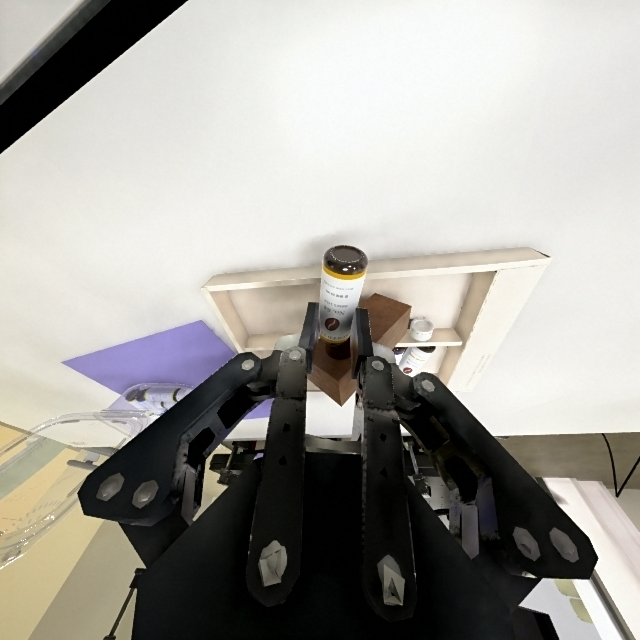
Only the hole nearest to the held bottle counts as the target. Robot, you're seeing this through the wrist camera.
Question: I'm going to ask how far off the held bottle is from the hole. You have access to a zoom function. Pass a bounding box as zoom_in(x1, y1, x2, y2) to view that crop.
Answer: zoom_in(250, 230, 410, 390)
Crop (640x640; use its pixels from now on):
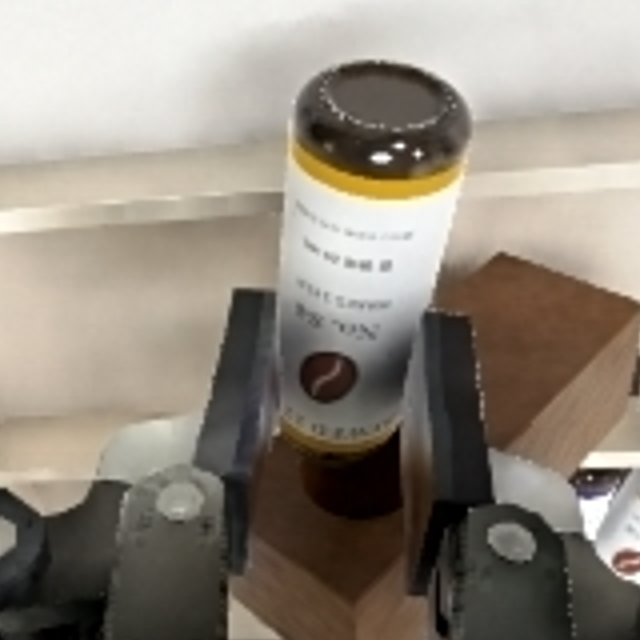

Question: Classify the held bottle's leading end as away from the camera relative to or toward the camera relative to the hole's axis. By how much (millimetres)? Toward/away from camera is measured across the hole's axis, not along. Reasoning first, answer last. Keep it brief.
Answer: Leading end at (330, 432), hole at (362, 468)
Gap along the axis ≈ 8.8 mm
Pushed straight in, it lands at (334, 464)
Its miss has a component of 6.8 px away from the camera
Scale that way ≈ 3.89 px/mm
Offset = 6.8 / 3.89 = 1.7 mm
Answer: away, 1.7 mm

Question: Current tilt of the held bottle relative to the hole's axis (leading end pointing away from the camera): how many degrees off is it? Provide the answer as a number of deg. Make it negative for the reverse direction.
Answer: 7

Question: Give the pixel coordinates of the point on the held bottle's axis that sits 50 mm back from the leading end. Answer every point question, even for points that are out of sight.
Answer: (366, 217)

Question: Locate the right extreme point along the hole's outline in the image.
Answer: (425, 461)

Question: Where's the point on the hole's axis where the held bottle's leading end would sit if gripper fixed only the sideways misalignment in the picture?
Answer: (359, 436)
